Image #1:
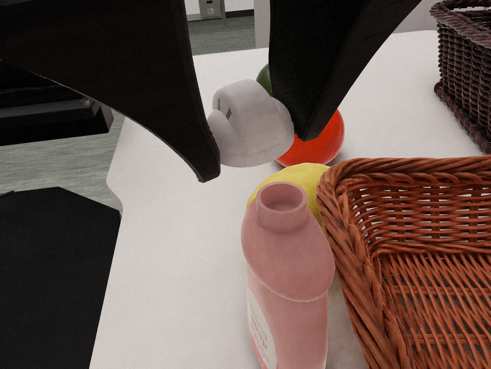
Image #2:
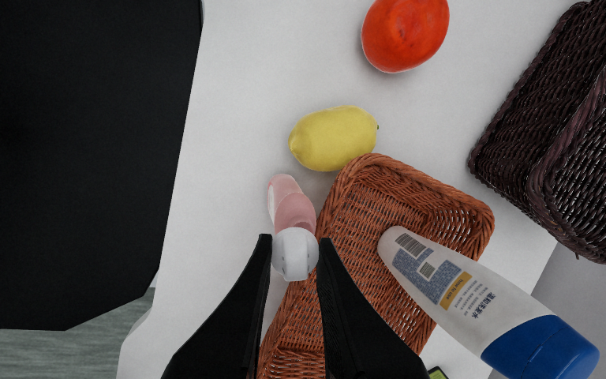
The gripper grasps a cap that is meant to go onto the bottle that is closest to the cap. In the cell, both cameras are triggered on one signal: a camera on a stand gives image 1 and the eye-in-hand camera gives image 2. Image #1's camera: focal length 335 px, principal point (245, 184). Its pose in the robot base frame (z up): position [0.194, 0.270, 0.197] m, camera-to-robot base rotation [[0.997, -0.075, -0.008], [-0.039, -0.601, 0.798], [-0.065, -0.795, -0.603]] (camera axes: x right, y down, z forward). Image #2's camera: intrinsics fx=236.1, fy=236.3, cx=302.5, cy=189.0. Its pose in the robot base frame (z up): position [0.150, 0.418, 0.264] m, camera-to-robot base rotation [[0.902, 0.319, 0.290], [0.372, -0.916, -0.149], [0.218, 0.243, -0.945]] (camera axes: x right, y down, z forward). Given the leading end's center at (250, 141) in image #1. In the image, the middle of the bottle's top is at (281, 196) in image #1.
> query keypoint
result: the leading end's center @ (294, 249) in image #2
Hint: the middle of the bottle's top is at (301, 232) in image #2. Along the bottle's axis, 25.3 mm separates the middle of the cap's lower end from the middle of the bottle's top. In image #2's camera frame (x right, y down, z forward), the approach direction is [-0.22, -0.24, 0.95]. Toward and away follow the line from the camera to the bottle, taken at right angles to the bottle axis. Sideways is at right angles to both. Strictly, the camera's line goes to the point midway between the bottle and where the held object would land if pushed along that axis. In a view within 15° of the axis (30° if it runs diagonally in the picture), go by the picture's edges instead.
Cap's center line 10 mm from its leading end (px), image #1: (245, 114)
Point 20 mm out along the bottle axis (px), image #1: (281, 150)
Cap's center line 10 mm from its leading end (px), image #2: (295, 258)
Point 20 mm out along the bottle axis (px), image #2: (308, 246)
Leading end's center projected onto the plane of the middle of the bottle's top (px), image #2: (287, 231)
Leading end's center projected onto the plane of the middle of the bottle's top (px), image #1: (254, 201)
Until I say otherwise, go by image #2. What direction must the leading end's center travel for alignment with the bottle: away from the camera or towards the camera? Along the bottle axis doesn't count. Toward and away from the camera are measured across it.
Away
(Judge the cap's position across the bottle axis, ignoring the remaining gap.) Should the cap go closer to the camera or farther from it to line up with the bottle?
Farther
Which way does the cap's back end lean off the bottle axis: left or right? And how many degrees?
7 degrees left
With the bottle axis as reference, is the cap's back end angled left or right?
Left
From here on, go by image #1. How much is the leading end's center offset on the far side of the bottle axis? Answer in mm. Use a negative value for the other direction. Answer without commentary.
-2.6
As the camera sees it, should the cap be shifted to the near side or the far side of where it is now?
the far side
